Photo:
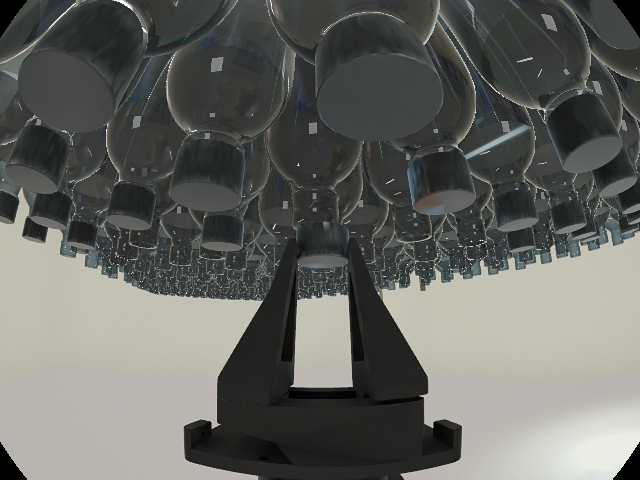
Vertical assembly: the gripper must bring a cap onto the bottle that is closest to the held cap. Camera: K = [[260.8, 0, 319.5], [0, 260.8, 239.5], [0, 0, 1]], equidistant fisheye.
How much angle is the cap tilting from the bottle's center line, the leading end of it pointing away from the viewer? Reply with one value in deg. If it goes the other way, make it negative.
4
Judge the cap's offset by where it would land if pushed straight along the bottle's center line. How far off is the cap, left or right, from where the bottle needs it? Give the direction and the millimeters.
4 mm right
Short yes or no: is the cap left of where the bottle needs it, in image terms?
No
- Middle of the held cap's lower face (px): [322, 231]
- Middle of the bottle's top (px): [315, 227]
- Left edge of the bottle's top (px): [292, 227]
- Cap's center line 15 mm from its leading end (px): [322, 258]
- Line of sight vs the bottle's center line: 72°
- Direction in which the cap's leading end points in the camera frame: [0.00, -0.94, 0.33]
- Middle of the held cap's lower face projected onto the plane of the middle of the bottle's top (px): [322, 227]
